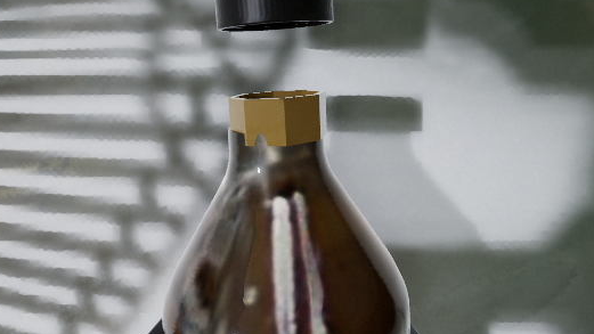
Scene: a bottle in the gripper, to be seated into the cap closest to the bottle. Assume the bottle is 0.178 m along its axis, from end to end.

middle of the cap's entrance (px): (275, 25)
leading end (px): (277, 93)
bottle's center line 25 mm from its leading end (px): (282, 183)
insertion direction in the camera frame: [-0.06, -0.98, -0.21]
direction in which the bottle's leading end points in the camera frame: [-0.06, -0.98, -0.17]
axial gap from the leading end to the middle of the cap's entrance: 17.5 mm
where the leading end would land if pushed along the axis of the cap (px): (273, 24)
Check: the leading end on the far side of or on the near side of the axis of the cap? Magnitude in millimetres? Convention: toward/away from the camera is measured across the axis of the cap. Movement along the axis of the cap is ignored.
Hard to tell from this view: probably between 11.0 mm to the near side and 4.0 mm to the far side. A closer look or another angle would help.
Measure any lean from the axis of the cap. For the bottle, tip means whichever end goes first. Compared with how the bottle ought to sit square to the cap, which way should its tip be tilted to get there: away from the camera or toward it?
Toward it
